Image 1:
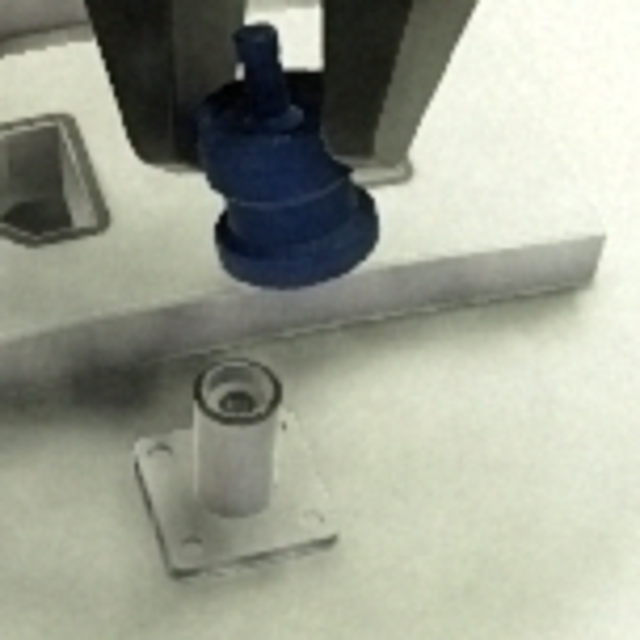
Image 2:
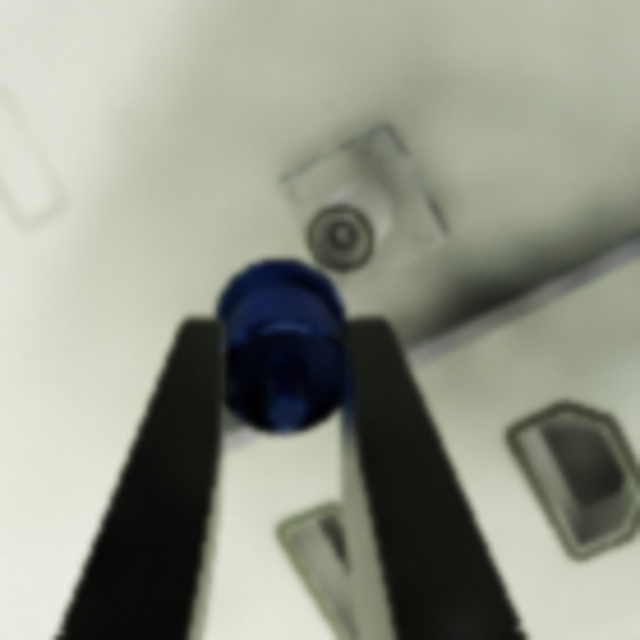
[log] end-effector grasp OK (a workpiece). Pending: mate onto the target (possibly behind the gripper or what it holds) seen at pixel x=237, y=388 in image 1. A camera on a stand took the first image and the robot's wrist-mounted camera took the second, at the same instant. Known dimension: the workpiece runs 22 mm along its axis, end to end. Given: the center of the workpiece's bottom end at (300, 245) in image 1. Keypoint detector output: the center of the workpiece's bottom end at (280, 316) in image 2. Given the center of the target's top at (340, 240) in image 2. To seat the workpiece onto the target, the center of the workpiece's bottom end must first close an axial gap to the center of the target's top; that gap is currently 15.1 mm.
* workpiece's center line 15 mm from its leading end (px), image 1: (269, 101)
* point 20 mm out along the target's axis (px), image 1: (243, 237)
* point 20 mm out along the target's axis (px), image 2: (305, 285)
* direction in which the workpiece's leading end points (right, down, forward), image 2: [-0.02, -0.28, 0.96]
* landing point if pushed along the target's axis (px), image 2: (308, 280)
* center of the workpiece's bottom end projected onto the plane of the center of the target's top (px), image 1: (291, 357)

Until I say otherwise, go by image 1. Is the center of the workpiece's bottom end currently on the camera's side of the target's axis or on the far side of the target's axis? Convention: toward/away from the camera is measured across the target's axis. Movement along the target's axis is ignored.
far side

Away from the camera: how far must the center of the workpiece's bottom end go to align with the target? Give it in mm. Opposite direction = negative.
-4.4

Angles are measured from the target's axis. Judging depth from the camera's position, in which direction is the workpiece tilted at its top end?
Away from the camera's position

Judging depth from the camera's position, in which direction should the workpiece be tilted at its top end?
Toward the camera's position

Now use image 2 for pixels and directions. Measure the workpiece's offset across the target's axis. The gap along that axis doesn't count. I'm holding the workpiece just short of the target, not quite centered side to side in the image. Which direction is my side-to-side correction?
Rightward.

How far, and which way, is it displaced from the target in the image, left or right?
3.9 mm left

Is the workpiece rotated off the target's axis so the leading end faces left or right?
left

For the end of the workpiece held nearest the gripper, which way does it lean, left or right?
right
